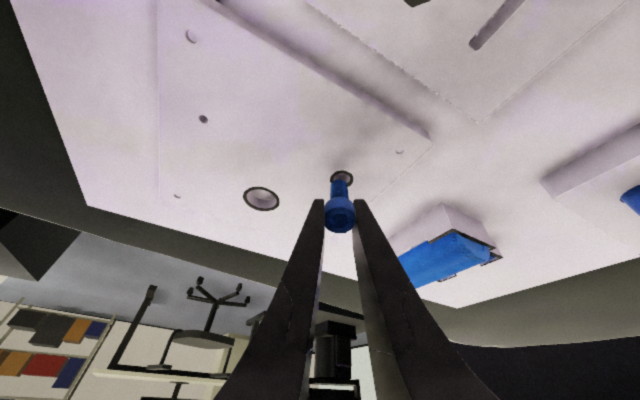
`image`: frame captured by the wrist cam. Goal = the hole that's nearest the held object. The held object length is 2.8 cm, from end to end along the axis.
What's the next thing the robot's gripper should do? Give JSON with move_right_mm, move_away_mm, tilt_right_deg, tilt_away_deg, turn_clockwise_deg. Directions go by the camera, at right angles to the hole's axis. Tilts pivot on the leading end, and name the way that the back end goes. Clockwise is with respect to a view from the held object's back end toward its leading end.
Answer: {"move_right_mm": 1.4, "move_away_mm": 3.8, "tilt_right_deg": 0, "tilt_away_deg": 16, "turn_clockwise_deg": 0}
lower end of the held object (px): (338, 186)
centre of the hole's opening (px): (341, 179)
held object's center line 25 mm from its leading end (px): (339, 216)
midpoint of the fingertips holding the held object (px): (335, 204)
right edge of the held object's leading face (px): (347, 186)
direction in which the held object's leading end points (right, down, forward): [0.06, -0.53, 0.85]

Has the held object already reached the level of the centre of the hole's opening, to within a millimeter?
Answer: no
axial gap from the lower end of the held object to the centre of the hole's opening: 8.7 mm
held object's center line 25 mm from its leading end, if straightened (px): (339, 228)
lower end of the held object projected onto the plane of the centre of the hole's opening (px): (338, 174)
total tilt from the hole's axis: 16.2 deg
